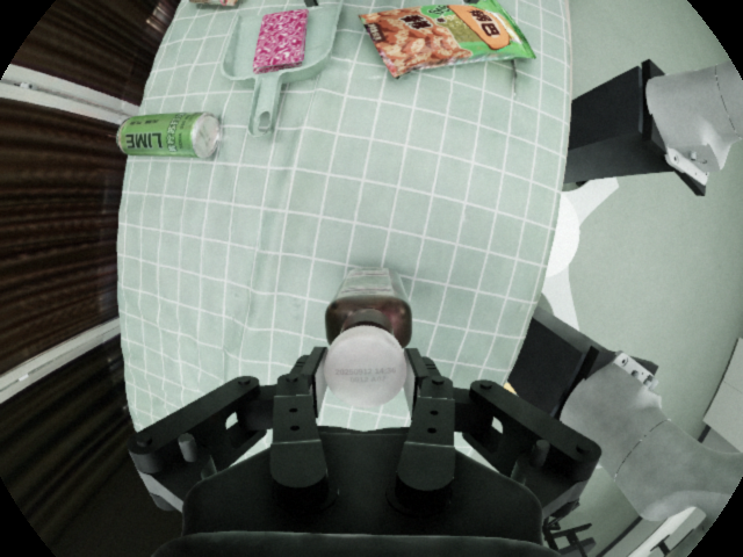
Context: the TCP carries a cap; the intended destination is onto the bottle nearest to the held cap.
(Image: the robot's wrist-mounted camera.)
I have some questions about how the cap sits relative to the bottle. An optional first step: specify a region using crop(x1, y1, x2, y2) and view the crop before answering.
crop(310, 300, 450, 440)
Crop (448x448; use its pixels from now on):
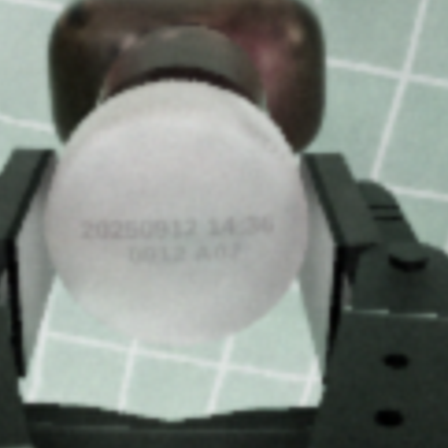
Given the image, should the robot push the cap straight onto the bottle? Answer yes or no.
No. Swing the cap's tail end 5 degrees farther from the camera, pivoting on its leading end. Then push it straight on.
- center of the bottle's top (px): (179, 152)
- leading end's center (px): (177, 198)
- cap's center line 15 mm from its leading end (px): (176, 236)
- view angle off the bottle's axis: 26 degrees
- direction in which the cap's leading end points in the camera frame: [-0.01, -0.11, 0.99]
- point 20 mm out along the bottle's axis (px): (174, 204)
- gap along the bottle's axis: 17.4 mm
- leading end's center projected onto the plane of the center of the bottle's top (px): (181, 154)
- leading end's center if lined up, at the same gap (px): (175, 196)
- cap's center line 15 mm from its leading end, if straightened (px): (173, 244)
